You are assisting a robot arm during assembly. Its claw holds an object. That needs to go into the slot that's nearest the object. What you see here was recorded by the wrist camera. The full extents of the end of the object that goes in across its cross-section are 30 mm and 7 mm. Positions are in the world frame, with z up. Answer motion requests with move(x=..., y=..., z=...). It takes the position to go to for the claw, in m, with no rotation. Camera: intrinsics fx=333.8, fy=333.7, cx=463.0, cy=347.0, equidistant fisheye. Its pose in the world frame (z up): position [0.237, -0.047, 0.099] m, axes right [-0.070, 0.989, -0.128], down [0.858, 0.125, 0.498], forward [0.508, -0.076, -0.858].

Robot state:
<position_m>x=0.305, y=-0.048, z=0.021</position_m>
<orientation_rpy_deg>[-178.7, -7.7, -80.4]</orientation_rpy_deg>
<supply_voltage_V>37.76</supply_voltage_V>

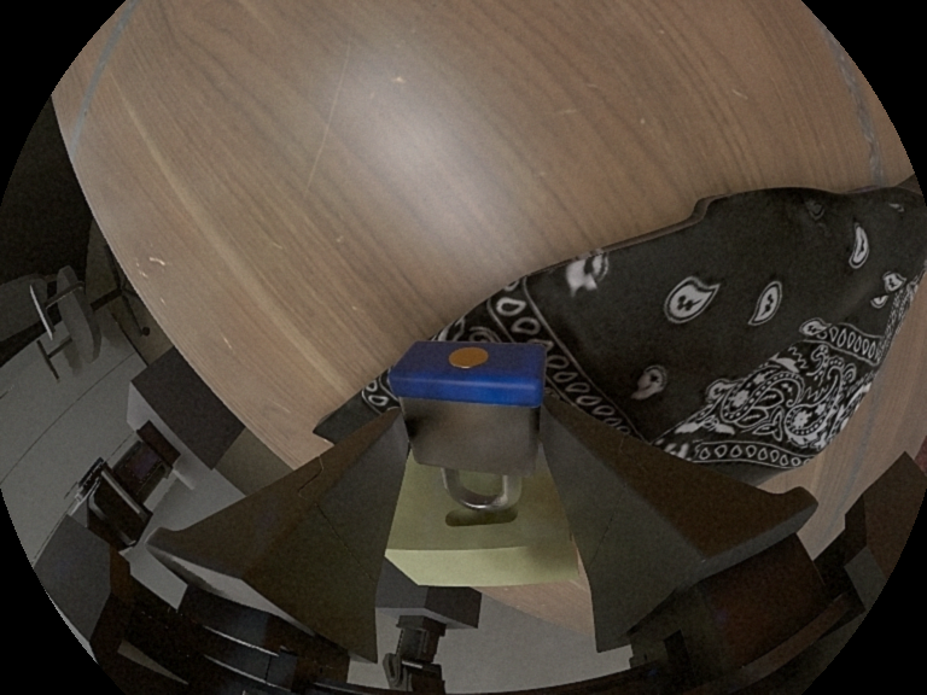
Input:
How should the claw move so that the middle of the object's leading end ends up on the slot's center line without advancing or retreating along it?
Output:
move(x=0.306, y=-0.051, z=0.021)
